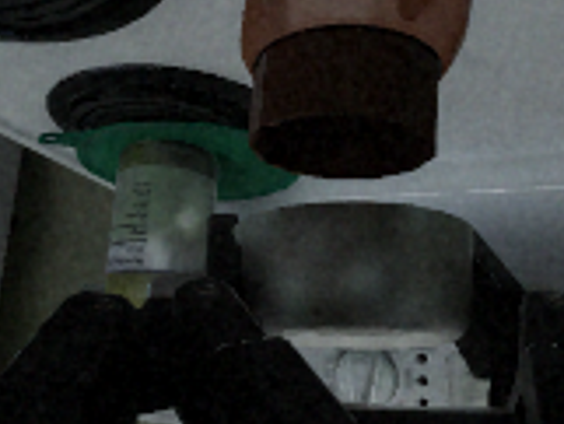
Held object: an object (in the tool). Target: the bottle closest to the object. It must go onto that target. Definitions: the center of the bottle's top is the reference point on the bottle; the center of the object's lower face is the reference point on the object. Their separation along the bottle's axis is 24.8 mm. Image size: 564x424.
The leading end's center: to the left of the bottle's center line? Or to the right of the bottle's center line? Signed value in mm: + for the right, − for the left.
+3.1
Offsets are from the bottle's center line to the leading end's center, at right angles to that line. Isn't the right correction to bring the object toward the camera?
No
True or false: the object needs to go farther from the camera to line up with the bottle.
True
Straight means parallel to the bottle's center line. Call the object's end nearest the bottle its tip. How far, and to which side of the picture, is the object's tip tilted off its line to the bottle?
3° to the left
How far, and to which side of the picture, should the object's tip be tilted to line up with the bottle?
3° to the right
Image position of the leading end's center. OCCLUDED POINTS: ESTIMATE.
(348, 235)
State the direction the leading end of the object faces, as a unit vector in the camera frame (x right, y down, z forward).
[0.05, -0.97, 0.23]
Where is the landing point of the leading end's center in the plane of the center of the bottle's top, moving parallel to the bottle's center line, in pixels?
(354, 135)
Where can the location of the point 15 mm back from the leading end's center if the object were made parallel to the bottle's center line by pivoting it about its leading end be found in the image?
(344, 299)
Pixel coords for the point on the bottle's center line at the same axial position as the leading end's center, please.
(334, 244)
